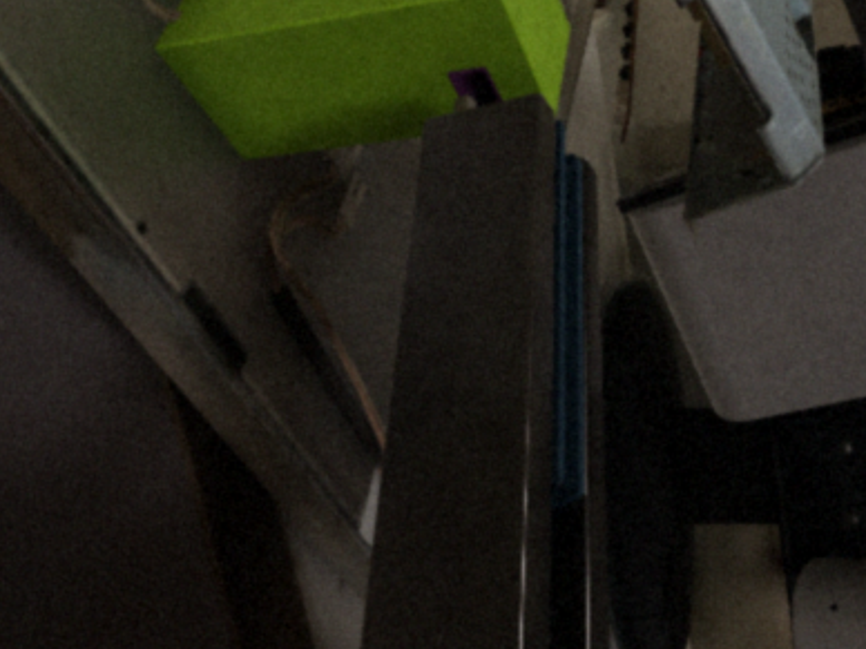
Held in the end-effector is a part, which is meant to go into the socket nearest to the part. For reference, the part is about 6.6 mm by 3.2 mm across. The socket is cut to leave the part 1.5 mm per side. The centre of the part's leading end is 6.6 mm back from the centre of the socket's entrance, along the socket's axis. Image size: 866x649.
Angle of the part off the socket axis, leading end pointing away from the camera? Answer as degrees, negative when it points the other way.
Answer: -7.5

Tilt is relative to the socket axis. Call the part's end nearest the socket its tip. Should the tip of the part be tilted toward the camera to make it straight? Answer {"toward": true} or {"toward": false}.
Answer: {"toward": false}

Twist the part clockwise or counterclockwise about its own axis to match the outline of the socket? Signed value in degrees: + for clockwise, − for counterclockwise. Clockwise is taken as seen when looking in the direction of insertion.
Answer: 15.7

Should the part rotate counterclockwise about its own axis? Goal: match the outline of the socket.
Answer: No

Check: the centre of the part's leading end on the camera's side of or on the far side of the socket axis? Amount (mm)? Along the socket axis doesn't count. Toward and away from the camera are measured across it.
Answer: Camera's side, 3.5 mm

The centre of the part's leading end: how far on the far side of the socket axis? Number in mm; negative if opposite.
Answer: -3.5
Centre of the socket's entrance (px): (477,93)
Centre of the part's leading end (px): (473,106)
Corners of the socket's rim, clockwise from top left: (451,75), (484,71), (503,110), (471,114)
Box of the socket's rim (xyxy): [451, 71, 503, 114]
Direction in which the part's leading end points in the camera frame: [0.08, -0.84, 0.54]
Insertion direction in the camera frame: [0.12, -0.75, 0.65]
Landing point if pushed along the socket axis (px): (479,79)
